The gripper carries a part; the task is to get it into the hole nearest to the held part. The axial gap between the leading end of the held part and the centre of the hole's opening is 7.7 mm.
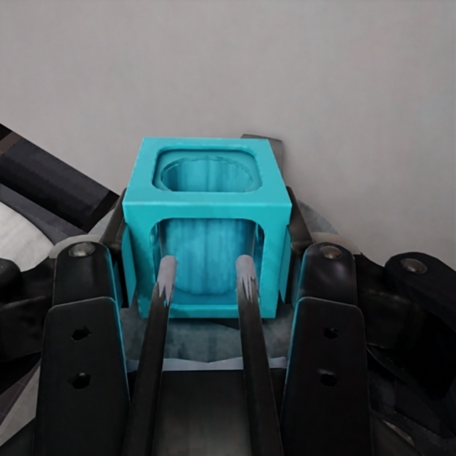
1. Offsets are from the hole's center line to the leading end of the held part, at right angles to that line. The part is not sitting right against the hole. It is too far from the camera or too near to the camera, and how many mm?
Too near to the camera, by 7.5 mm.
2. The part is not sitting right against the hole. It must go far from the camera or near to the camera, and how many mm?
Far from the camera, by 7.5 mm.
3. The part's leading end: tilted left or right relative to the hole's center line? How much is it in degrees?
0°
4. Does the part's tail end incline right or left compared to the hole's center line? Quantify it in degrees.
0°
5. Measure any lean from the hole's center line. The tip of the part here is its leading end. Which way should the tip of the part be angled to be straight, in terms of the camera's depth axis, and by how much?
Away from the camera, 12°
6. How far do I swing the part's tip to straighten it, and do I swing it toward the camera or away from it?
12°, away from the camera
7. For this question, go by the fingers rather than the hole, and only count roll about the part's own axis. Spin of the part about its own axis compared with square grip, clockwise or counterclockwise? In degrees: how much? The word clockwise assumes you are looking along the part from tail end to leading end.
counterclockwise, 1°
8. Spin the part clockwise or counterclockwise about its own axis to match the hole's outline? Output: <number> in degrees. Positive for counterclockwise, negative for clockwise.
-18
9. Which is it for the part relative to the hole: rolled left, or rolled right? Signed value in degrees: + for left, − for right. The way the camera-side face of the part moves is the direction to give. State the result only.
-18
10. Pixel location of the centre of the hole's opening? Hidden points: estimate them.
(215, 269)
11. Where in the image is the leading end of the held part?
(207, 272)
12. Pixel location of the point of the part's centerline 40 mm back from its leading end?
(206, 178)
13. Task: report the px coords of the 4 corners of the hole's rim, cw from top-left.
(181, 217), (281, 238), (260, 336), (138, 305)
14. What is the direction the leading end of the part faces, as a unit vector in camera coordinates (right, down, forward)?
[-0.03, 0.82, 0.58]
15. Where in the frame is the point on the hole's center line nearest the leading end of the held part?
(216, 257)
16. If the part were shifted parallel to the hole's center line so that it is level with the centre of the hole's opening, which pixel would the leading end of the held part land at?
(207, 284)
